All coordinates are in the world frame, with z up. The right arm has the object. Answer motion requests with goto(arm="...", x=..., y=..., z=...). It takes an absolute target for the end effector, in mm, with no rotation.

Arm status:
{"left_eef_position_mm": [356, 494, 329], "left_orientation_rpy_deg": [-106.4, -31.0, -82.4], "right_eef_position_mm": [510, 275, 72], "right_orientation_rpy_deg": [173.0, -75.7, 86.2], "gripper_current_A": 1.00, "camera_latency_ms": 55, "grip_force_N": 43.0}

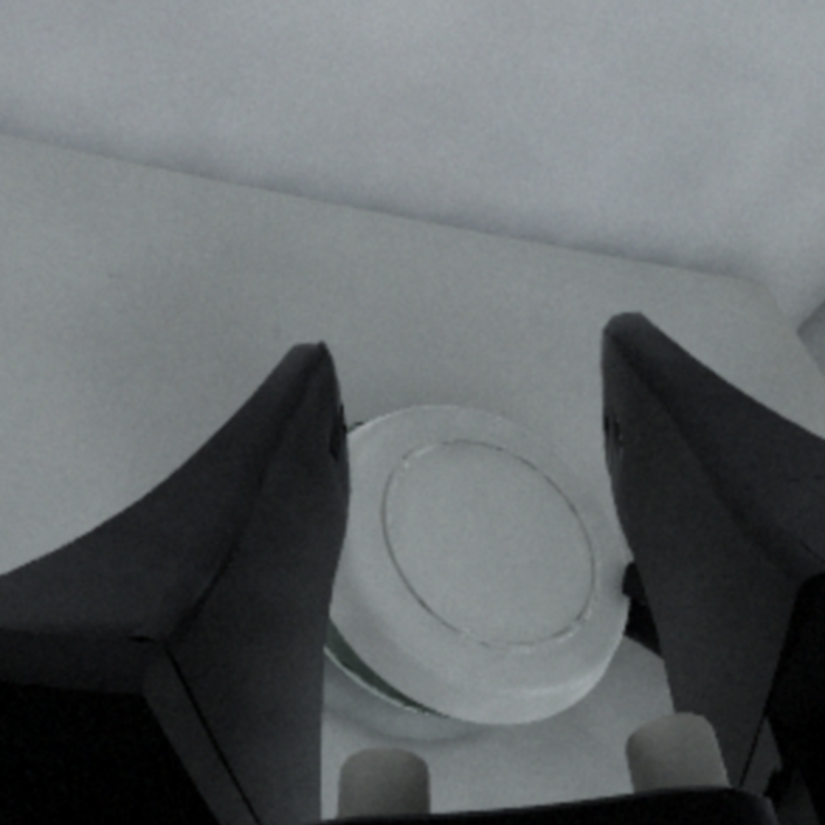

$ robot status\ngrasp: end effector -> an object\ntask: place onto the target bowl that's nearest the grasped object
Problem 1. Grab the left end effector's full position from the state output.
[356, 494, 329]
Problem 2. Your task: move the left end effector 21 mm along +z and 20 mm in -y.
goto(arm="left", x=356, y=474, z=350)
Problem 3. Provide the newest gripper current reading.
1.00 A
